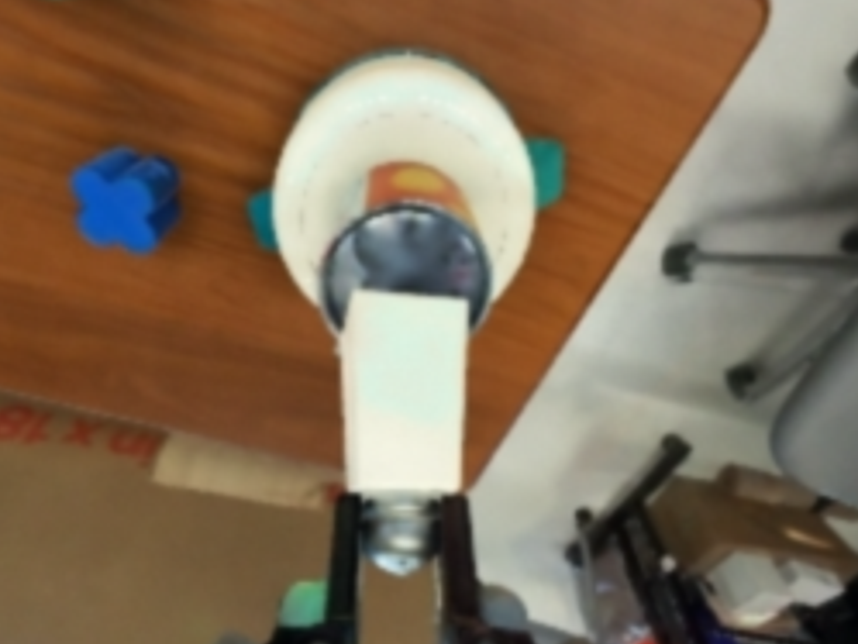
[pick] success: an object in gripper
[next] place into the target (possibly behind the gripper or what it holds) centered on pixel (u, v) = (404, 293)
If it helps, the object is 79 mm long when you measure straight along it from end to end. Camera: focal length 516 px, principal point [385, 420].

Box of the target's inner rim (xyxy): [325, 212, 484, 359]
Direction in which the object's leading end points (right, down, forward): [0.00, -0.96, 0.27]
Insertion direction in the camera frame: [0.01, -0.64, 0.77]
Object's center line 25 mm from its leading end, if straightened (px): [401, 361]
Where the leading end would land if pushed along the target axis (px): [398, 286]
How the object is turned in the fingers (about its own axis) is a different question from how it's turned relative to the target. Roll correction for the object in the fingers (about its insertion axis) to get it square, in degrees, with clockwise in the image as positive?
-10°
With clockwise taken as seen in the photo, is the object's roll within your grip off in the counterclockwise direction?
No
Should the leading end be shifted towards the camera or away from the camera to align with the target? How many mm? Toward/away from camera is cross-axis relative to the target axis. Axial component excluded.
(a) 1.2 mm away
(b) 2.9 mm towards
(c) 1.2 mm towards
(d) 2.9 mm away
d
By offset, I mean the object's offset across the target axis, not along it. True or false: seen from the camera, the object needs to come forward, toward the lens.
False
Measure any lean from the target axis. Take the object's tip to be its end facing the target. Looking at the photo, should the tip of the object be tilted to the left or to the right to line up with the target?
To the left.
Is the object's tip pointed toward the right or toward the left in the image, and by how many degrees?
Toward the right, 2°
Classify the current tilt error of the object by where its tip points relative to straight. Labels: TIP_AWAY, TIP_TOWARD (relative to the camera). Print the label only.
TIP_TOWARD
